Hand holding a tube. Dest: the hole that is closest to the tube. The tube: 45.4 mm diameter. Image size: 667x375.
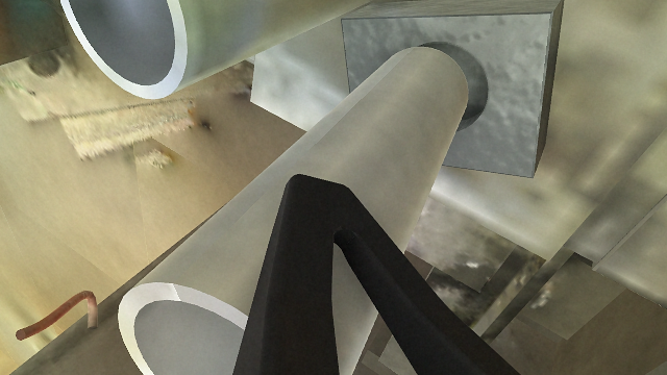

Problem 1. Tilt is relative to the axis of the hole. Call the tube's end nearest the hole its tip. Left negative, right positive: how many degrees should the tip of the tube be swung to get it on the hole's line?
7°
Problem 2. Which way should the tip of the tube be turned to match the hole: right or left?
Right
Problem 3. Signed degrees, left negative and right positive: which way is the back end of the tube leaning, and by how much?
+7°
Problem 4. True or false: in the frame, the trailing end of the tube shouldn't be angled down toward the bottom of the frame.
False
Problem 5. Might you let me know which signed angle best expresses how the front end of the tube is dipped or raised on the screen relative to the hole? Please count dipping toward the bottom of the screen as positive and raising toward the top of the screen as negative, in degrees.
+4°
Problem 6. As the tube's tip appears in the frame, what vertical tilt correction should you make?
Tip tilted up
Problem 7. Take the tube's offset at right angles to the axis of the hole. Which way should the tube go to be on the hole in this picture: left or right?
right
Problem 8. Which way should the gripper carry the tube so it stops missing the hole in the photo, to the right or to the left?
It should carry it to the right.
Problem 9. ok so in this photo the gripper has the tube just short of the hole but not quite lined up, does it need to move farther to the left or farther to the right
farther to the right
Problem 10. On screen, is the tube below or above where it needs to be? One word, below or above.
below
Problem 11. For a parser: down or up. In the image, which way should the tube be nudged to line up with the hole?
up
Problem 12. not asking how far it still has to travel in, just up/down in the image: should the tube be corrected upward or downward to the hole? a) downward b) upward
b
